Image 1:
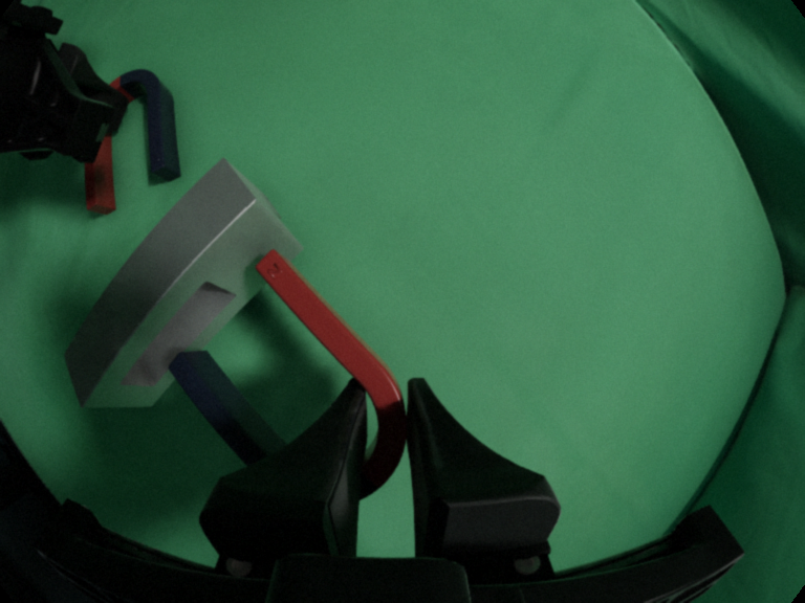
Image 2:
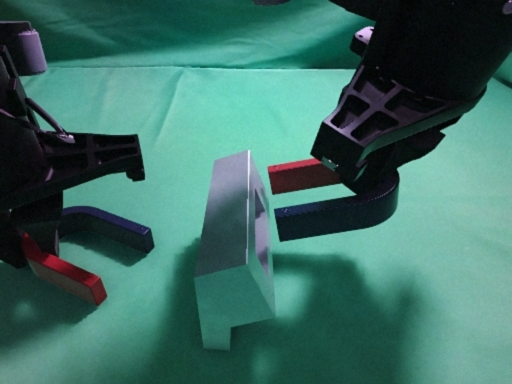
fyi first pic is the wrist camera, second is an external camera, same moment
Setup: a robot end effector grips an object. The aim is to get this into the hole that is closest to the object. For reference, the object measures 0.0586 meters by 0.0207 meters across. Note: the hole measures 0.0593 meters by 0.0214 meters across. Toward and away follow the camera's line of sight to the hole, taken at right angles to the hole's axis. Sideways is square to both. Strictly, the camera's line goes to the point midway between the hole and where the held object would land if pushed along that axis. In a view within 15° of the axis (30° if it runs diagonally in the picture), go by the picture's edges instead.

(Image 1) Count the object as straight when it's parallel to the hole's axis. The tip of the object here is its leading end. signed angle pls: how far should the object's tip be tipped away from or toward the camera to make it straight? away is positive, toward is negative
+8°

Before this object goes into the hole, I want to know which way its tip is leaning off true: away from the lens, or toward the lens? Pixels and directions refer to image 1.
Toward the lens

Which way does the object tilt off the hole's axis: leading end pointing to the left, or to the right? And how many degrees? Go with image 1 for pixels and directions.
6° left

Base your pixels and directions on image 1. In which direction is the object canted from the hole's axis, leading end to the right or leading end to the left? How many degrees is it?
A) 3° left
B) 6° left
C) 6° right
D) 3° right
B

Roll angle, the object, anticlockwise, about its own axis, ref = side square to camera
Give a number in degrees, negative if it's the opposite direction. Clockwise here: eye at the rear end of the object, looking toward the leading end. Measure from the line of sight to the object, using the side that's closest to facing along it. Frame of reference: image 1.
18

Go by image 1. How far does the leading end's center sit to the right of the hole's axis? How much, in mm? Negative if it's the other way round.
23.2

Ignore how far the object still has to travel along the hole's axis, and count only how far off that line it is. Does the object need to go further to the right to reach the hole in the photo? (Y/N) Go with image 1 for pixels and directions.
N

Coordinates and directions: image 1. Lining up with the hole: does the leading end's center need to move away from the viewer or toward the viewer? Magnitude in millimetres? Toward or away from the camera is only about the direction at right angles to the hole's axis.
10.7 mm away
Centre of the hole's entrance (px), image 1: [174, 340]
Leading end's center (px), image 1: [226, 311]
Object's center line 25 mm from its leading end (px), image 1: [269, 363]
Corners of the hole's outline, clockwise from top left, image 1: [205, 280], [237, 295], [154, 386], [118, 384]
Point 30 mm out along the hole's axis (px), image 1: [211, 404]
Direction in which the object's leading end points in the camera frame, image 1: [-0.70, -0.71, 0.05]
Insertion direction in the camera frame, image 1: [-0.67, -0.71, 0.22]
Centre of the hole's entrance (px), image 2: [261, 229]
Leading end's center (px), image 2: [272, 201]
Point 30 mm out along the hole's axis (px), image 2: [309, 215]
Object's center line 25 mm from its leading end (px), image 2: [310, 195]
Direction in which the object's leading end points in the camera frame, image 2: [-0.98, 0.17, 0.07]
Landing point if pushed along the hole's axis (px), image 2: [261, 204]
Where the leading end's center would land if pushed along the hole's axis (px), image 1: [216, 296]

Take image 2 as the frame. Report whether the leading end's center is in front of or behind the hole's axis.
Behind

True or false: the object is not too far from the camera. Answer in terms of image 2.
False
